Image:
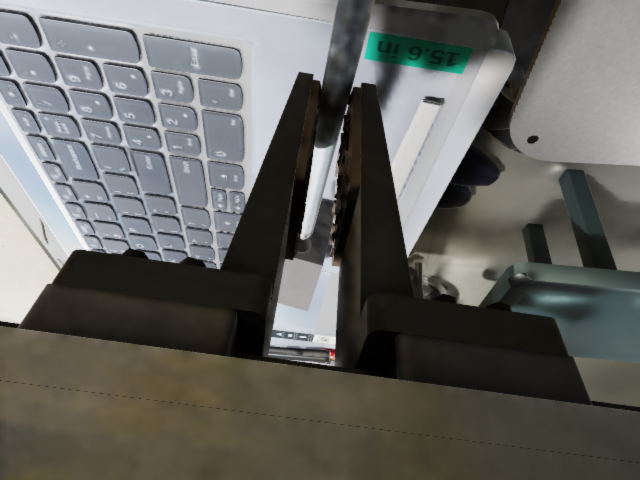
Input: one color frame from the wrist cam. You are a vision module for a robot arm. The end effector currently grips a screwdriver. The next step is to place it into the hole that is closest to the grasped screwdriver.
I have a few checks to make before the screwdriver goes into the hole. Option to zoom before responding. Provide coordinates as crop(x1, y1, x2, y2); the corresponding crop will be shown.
crop(240, 190, 340, 290)
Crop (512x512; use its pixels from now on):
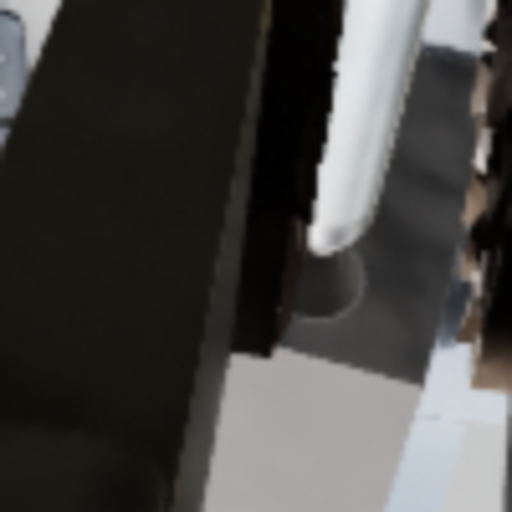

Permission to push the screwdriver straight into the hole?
No. Tilt the screwdriver's rear end 11° away from the camera, pivoting on its leading end. Move the screwdriver 0.0026 m towards the camera. Then push it straight in.

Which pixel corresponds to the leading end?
(323, 244)

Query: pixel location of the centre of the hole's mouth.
(315, 277)

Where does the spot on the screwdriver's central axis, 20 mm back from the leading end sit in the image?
(344, 152)

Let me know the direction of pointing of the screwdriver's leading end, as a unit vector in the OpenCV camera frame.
[-0.12, 0.39, 0.91]

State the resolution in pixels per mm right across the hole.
10.7

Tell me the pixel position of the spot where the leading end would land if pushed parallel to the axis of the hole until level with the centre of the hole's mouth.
(320, 255)

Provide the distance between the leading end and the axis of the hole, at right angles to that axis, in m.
0.0026
